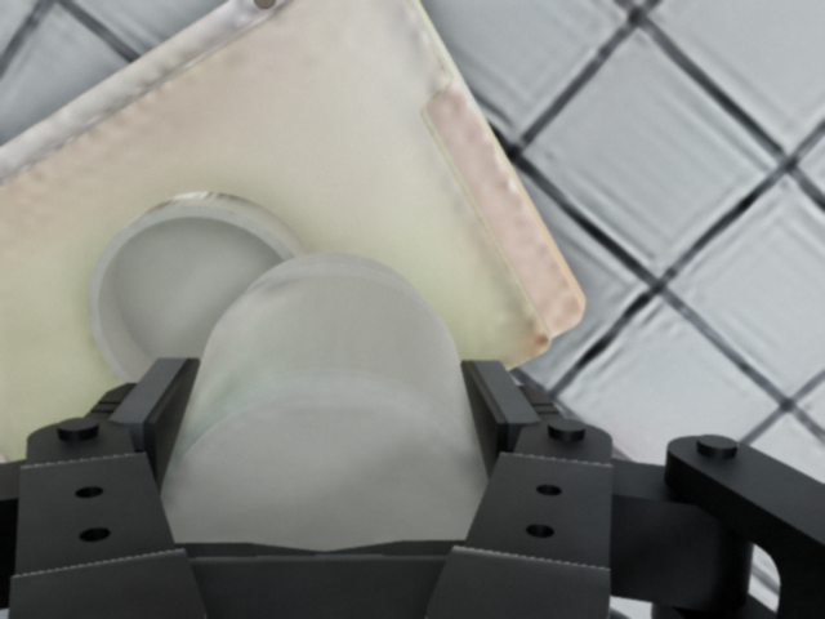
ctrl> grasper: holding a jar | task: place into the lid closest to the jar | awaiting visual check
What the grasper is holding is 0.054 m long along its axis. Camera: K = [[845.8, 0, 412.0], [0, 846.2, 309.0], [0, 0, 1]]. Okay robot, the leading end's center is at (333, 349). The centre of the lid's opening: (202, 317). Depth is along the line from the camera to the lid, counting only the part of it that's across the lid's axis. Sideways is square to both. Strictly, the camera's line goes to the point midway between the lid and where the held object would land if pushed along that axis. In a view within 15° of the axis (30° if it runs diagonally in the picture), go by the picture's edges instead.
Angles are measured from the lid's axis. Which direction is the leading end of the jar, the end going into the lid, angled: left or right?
left
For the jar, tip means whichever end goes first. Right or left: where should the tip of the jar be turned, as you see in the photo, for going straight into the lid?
right
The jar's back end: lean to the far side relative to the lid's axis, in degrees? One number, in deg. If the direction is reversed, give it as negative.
2.8
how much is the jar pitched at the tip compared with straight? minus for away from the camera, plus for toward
+2.8°
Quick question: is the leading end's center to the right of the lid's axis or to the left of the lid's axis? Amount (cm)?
right, 2.66 cm
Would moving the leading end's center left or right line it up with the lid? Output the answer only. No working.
left
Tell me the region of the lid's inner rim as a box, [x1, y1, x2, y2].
[98, 216, 306, 409]
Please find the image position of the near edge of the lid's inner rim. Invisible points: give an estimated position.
(237, 224)
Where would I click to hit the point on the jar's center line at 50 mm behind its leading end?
(328, 512)
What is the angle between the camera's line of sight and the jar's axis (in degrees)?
28.2°
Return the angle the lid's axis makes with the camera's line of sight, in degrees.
25.2°
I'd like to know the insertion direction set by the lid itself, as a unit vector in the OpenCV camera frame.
[-0.01, -0.36, 0.93]
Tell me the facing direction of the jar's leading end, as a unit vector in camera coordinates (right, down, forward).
[-0.07, -0.43, 0.90]
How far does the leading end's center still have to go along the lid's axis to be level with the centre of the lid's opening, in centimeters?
0.75 cm
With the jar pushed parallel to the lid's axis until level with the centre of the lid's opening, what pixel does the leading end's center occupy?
(336, 335)
